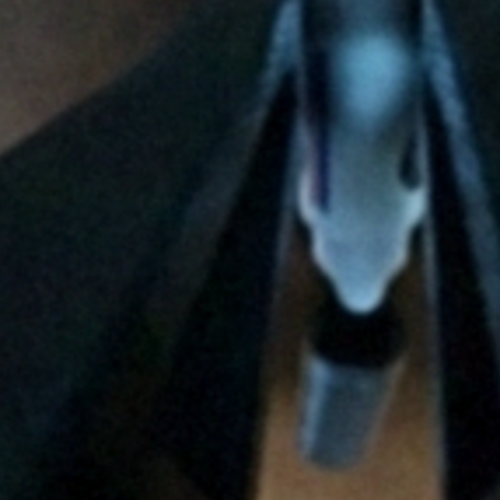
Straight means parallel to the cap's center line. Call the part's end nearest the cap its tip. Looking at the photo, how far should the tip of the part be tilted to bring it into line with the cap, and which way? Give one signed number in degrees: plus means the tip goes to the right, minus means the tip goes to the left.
-6°
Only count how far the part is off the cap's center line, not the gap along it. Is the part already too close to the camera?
No
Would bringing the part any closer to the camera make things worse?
No
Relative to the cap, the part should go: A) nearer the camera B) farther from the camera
A
